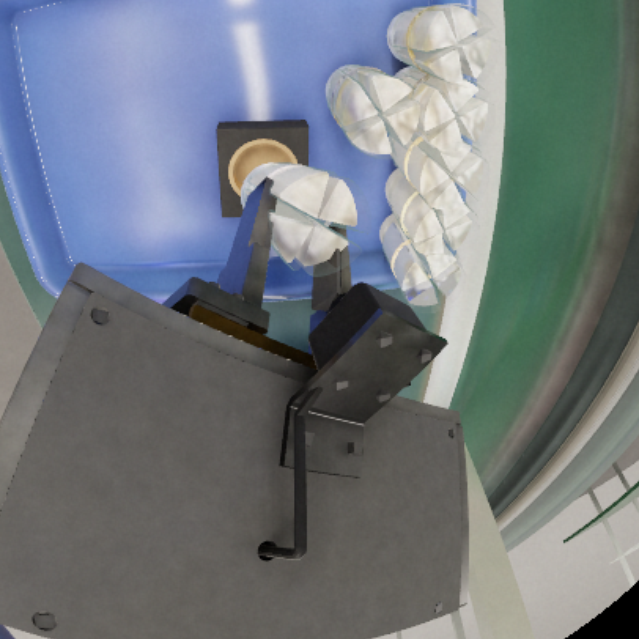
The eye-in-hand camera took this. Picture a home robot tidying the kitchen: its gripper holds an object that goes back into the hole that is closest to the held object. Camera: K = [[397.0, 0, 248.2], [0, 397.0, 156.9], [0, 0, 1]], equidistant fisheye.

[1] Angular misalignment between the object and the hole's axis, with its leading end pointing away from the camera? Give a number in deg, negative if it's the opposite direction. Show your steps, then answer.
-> Leading end at (271, 193)
50 mm back along its center line: (301, 212)
If it were straight, that would be at (275, 239)
The difference has a component of 21.6 px towards the camera
At about 1.88 px/mm, that's 21.6 / 1.88 = 11.5 mm
Its tail end leans asin(11.5 / 50) = 13° that way, so its leading end points away from the camera
Final answer: 13

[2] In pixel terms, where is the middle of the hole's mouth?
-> (263, 172)

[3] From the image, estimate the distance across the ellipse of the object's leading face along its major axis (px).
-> 63 px

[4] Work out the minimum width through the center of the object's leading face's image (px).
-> 59 px

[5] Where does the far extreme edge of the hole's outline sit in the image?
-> (265, 200)

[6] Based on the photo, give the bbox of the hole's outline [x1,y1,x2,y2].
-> [232, 143, 294, 200]

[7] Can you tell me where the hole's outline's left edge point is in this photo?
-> (232, 175)

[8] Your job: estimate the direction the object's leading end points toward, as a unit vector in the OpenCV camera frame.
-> [-0.23, -0.08, 0.97]

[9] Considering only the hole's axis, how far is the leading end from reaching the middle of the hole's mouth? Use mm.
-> Hard to tell from this far: probably 10 to 37 mm. A closer look would settle it.

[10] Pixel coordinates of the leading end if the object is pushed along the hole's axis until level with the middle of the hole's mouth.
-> (269, 172)
